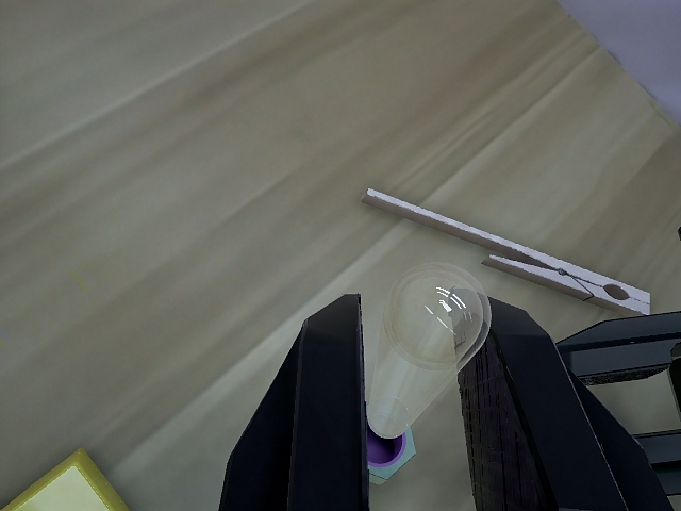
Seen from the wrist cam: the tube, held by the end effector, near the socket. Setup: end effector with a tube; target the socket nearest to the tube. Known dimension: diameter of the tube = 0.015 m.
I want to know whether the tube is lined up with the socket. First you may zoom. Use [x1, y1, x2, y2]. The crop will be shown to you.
[320, 350, 470, 500]
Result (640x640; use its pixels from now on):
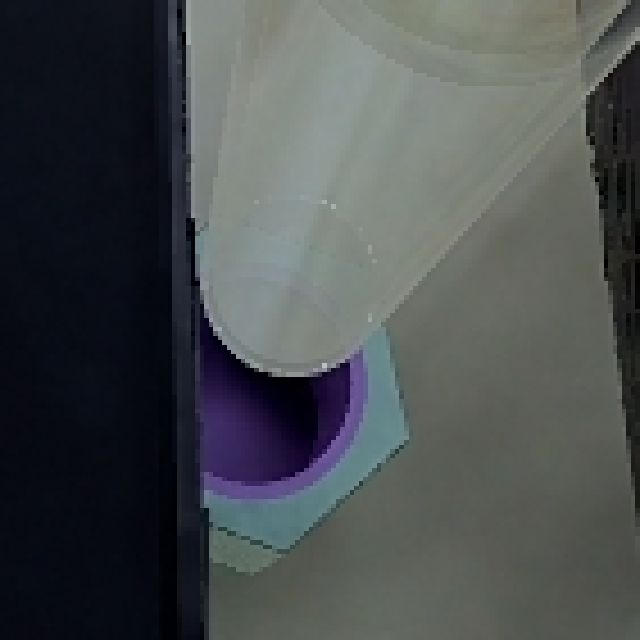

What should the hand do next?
Tilt the tube's back end 2° toward the top of the picture, pivoting on its leading end. Move the tube 3 mm left and 7 mm toward the bottom of the picture. Then guide it straight in.
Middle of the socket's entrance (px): (251, 379)
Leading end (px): (292, 281)
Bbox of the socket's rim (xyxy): [152, 278, 350, 484]
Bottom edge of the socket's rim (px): (254, 484)
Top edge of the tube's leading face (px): (289, 188)
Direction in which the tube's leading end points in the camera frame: [0.03, 0.34, 0.94]
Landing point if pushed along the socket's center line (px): (289, 286)
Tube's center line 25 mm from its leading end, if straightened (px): (313, 236)
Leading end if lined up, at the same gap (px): (253, 375)
